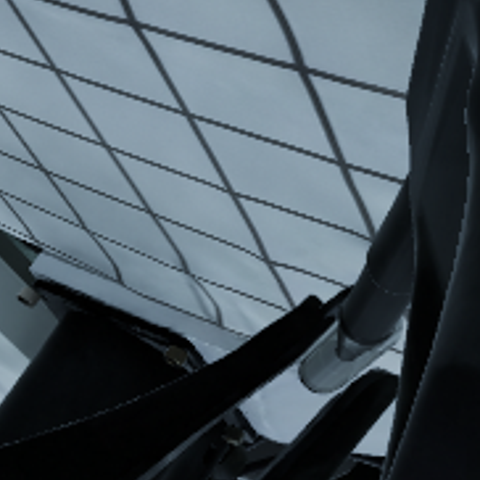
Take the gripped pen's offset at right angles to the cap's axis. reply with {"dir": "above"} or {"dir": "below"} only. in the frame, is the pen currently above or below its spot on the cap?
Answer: {"dir": "below"}
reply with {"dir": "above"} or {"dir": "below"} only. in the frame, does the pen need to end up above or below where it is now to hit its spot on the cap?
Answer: {"dir": "above"}
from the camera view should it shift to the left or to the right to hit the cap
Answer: to the right
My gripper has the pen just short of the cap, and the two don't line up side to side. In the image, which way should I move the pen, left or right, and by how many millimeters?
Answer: Right, 6 mm
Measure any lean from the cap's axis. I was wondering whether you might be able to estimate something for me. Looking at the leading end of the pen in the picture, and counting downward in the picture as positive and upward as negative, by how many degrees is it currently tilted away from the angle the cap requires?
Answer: +7°
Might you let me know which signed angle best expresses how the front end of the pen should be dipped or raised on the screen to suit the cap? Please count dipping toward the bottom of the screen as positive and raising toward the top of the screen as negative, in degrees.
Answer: -7°
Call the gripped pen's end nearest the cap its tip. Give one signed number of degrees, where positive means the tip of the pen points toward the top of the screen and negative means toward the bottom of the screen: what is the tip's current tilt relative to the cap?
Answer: -7
